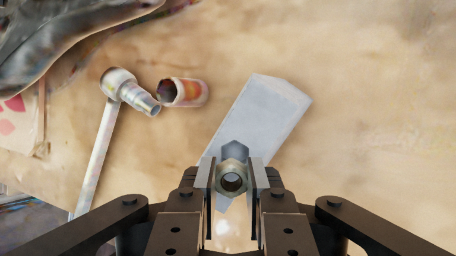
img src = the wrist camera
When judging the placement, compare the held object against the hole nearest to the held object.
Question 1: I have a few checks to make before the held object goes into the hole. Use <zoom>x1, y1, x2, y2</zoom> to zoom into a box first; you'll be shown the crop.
<zoom>170, 110, 270, 210</zoom>
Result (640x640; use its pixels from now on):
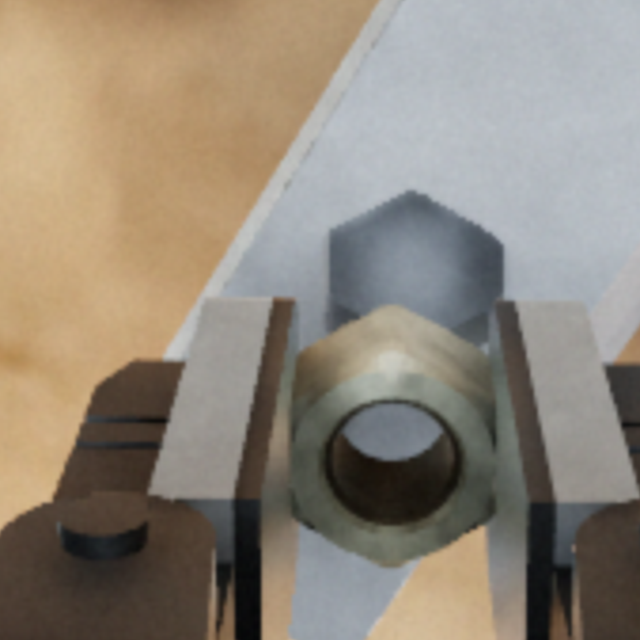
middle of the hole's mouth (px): (411,286)
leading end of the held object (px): (392,404)
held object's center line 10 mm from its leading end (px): (392,461)
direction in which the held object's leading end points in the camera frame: [0.01, -0.27, 0.96]
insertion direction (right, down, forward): [0.08, -0.35, 0.93]
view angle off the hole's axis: 26°
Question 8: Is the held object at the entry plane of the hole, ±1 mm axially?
no
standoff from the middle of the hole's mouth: 24.3 mm
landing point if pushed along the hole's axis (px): (411,268)
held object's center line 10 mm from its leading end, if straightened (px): (382,472)
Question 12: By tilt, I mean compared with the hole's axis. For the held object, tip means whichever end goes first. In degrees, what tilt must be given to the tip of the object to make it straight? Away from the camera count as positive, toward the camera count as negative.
-6°
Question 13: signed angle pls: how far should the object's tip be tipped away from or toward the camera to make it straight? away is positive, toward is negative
-6°
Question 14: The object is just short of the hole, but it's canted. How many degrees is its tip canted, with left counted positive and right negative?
+3°
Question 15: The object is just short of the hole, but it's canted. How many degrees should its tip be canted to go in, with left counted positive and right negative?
-3°
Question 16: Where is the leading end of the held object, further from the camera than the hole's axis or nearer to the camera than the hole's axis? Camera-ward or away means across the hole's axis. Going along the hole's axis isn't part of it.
nearer
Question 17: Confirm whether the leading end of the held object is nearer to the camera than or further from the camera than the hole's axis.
nearer
